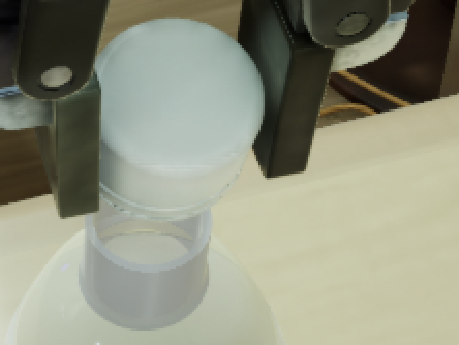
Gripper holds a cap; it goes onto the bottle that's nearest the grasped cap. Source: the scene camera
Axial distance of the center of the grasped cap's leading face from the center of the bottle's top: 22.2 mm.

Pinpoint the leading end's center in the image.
(158, 142)

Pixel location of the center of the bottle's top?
(148, 217)

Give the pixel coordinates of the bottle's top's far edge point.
(150, 166)

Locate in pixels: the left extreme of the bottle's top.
(84, 214)

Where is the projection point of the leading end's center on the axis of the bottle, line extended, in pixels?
(150, 150)

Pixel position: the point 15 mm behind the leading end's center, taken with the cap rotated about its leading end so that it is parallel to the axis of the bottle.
(160, 90)

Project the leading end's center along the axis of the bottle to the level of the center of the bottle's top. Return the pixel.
(155, 210)

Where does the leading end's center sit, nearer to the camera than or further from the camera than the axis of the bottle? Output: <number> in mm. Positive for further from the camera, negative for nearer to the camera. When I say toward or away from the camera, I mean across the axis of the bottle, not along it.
2

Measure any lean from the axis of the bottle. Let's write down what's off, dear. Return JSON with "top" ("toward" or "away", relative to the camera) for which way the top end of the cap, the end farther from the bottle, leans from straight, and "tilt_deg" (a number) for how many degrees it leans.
{"top": "toward", "tilt_deg": 15}

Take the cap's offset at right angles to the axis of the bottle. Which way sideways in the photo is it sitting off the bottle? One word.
right

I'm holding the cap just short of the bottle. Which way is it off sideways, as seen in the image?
Right.

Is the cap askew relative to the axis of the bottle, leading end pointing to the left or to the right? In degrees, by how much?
5 degrees left

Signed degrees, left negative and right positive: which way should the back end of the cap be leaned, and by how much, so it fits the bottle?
-5°
